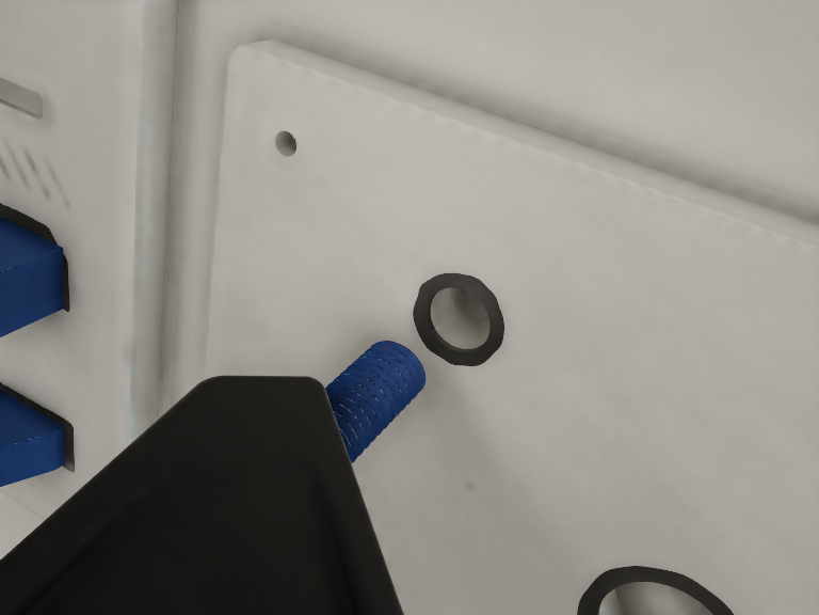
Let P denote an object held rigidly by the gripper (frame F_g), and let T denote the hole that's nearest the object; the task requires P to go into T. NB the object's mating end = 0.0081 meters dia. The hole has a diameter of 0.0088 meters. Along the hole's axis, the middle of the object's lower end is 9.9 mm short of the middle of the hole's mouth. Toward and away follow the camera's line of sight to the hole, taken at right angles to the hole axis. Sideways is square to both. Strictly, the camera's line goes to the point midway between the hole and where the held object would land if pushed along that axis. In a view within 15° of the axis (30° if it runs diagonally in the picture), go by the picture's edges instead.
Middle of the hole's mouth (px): (457,320)
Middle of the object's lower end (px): (396,368)
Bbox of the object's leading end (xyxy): [368, 338, 425, 396]
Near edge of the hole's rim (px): (480,301)
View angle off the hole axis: 35 degrees
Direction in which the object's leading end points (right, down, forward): [0.52, -0.45, 0.72]
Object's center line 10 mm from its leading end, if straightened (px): (353,406)
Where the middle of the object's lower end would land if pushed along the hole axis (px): (433,336)
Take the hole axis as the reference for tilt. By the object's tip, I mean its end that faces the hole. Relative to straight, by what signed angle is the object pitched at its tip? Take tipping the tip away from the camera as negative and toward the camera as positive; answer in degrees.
+7°
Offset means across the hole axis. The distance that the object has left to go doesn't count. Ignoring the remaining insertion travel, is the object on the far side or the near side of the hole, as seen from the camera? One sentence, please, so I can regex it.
It is on the far side.
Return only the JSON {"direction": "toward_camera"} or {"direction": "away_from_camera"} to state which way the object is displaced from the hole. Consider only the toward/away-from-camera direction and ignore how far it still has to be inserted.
{"direction": "away_from_camera"}
